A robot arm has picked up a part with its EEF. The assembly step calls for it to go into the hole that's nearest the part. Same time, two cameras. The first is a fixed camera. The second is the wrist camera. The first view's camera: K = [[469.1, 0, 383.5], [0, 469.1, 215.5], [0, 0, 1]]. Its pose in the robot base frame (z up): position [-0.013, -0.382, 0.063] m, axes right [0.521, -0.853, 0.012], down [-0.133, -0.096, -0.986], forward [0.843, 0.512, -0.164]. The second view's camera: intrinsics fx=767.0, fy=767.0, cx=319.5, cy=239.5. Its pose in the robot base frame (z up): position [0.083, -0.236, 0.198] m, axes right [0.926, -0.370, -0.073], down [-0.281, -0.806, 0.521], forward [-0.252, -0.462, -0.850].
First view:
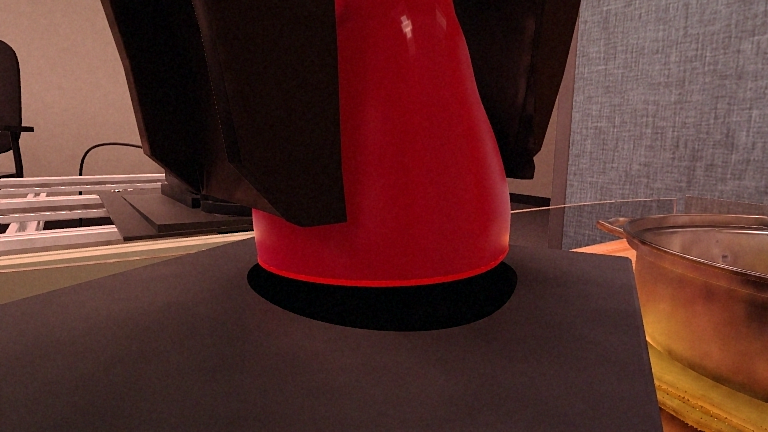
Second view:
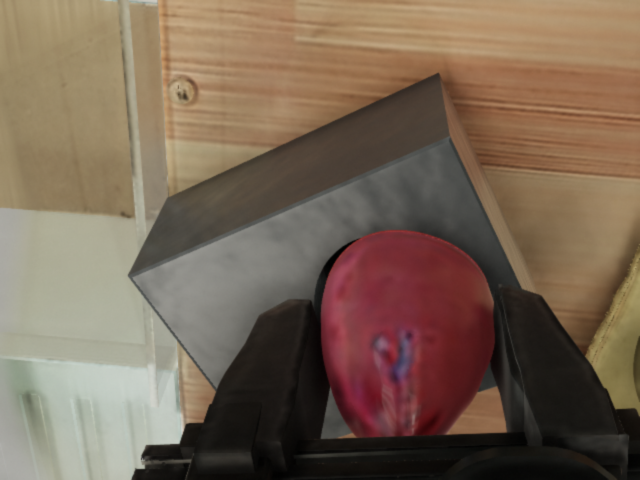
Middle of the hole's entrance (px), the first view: (385, 273)
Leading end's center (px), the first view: (386, 251)
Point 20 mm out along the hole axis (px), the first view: (387, 142)
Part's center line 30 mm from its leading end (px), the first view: (378, 59)
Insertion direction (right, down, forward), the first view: [-0.01, 0.99, 0.16]
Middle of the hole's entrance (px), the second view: (393, 308)
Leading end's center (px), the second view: (401, 307)
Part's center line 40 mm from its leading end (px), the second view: (403, 414)
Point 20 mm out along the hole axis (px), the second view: (394, 361)
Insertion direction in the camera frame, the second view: [0.07, -0.52, 0.85]
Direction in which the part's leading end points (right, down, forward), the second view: [0.09, -0.46, 0.89]
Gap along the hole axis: 2.7 mm
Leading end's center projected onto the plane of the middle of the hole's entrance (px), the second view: (401, 301)
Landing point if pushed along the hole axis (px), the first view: (386, 268)
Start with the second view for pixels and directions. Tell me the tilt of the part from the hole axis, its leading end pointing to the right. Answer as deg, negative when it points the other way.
1
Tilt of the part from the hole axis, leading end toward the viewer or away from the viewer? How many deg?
Away, 4 degrees
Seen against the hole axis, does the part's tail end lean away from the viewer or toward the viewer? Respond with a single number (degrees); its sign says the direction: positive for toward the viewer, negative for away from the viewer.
4
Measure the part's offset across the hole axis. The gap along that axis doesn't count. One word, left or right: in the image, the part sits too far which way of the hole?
right
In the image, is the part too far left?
No
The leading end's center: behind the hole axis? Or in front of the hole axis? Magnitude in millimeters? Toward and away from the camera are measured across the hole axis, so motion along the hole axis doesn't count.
In front, 2.3 mm
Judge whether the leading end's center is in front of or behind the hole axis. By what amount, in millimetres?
In front, 2.3 mm
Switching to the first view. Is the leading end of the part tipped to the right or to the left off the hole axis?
Right
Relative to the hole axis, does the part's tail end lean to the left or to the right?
Left
